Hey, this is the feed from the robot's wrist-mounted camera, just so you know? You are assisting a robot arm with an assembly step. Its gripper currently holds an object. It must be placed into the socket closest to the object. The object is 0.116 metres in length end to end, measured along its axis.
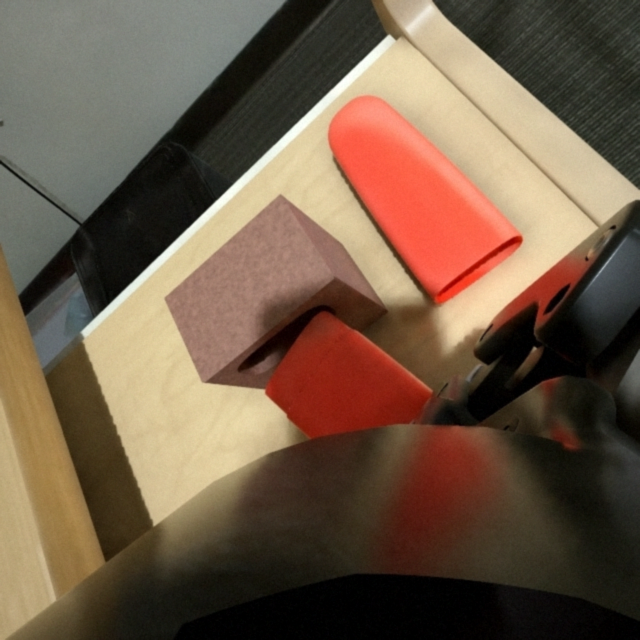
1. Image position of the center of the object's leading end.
x=298, y=353
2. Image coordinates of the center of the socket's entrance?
x=287, y=341
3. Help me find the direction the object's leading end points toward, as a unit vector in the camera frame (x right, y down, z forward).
[-0.72, -0.56, 0.41]
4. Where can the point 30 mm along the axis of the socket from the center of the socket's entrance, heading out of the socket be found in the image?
x=323, y=405
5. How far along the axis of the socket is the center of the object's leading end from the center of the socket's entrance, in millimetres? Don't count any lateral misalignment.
6.8 mm
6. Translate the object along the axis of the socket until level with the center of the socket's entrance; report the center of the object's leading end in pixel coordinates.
x=290, y=339
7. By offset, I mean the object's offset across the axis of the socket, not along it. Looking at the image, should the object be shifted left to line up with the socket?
Yes
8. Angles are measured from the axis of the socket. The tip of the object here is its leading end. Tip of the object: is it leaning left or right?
Left.
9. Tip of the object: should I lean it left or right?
Right.
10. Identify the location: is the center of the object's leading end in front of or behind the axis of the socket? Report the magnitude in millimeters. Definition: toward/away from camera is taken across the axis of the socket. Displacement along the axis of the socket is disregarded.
0.2 mm in front
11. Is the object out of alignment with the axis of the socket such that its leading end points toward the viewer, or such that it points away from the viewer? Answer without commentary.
Away
